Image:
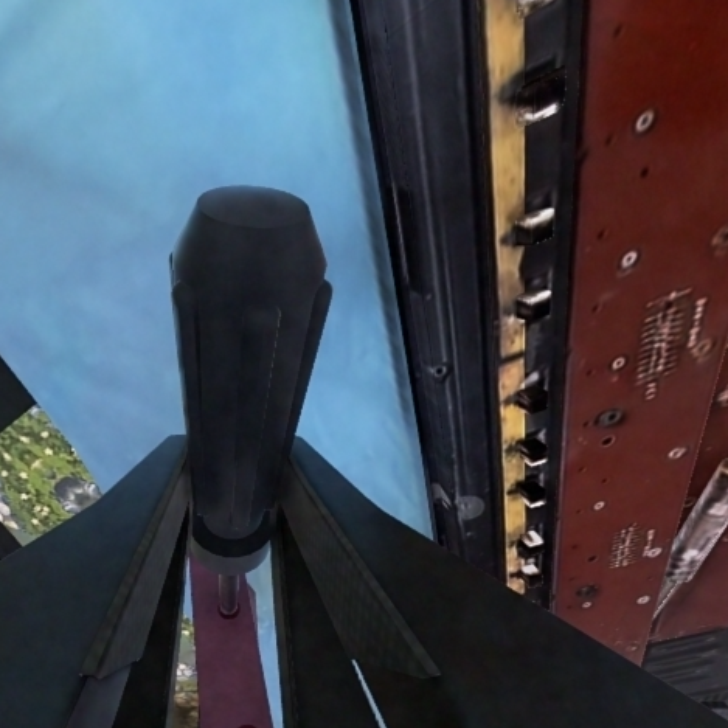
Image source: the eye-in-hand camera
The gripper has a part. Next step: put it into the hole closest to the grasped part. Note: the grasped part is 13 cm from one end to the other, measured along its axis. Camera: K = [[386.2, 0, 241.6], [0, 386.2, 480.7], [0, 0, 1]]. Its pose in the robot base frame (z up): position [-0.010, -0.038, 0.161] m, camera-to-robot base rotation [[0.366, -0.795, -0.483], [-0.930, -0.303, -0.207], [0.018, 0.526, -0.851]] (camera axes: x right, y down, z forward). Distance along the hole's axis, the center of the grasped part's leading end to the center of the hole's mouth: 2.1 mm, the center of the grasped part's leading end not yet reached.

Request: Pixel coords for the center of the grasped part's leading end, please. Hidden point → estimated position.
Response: (228, 607)

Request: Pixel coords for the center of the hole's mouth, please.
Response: (228, 608)

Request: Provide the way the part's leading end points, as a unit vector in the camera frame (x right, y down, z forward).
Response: [-0.05, 0.60, 0.80]

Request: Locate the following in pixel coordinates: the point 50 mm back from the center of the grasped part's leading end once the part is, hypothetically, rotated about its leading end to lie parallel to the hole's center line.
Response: (229, 523)

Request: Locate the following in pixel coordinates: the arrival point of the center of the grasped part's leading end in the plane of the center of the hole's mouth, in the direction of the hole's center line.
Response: (228, 609)

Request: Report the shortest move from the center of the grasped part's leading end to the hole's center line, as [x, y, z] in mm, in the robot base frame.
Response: [0.2, -0.1, -0.4]

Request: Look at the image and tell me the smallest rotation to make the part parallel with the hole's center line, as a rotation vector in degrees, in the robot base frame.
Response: [-3, 8, 1]

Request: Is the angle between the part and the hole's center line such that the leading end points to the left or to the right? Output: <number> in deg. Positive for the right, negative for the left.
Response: -1

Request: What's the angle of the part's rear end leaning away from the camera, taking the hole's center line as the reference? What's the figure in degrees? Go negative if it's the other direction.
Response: -8

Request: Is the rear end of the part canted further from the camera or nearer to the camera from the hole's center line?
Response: nearer
